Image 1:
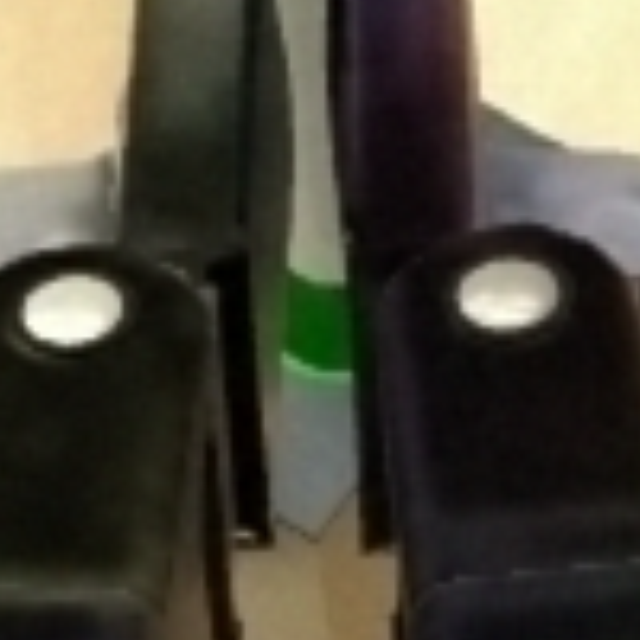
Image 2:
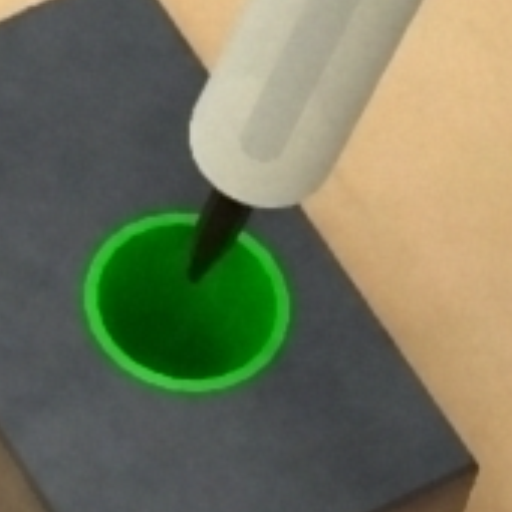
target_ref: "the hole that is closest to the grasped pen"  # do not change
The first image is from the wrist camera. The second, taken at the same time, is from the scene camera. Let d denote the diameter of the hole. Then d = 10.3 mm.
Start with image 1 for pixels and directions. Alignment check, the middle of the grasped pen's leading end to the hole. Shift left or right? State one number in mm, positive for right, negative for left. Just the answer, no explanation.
0
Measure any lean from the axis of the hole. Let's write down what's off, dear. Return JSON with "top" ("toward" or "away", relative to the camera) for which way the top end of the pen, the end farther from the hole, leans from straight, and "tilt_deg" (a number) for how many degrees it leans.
{"top": "toward", "tilt_deg": 6}
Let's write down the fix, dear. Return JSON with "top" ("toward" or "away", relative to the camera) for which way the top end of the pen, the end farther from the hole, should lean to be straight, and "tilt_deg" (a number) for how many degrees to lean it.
{"top": "away", "tilt_deg": 6}
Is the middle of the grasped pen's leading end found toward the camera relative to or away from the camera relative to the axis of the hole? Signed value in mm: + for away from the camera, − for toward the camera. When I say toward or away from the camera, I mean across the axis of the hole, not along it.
0
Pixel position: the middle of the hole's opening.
(337, 310)
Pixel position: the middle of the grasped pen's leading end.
(340, 298)
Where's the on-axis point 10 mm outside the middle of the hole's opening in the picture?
(331, 257)
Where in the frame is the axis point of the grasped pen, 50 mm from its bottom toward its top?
(313, 53)
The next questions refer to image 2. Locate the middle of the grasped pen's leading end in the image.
(193, 277)
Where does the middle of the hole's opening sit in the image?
(187, 301)
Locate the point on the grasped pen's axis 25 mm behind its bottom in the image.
(302, 61)
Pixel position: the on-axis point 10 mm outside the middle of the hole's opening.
(210, 212)
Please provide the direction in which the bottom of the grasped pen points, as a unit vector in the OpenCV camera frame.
[-0.16, 0.45, 0.88]
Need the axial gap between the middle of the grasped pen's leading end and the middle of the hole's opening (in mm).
2 mm
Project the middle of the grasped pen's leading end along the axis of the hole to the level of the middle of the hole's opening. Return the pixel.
(188, 296)
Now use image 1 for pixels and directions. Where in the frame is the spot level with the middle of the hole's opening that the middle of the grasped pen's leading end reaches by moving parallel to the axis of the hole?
(341, 310)
